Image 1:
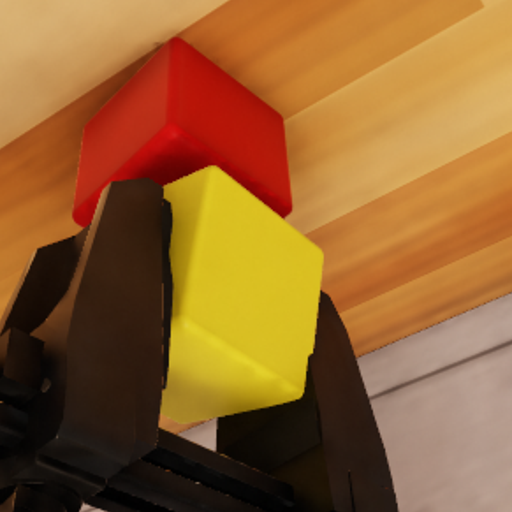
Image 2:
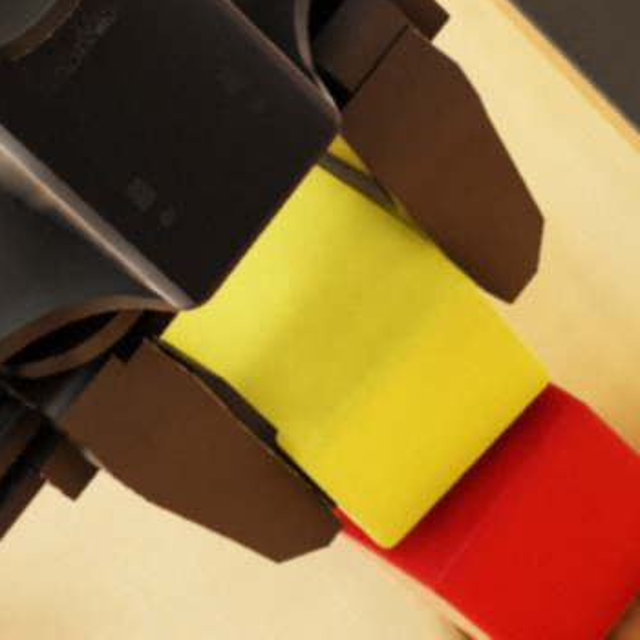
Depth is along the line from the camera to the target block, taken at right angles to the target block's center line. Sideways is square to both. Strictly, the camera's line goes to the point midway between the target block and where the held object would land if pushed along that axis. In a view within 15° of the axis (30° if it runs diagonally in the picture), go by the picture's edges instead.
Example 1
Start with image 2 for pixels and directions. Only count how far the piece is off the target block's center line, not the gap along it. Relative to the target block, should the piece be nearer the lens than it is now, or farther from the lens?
Nearer
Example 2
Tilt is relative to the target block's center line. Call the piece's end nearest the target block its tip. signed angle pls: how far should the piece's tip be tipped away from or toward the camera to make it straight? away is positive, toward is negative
-15.4°
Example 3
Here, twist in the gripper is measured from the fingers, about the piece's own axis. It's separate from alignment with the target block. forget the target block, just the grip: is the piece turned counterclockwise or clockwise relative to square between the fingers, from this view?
clockwise
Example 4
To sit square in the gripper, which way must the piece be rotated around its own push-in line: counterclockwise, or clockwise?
It must be rotated counterclockwise, by 6.4 degrees.
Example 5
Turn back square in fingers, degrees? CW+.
-6.4°
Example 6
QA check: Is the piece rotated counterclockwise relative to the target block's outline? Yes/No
No
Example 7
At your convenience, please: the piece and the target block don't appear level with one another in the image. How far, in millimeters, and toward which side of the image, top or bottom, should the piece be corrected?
Toward the bottom, 1 mm
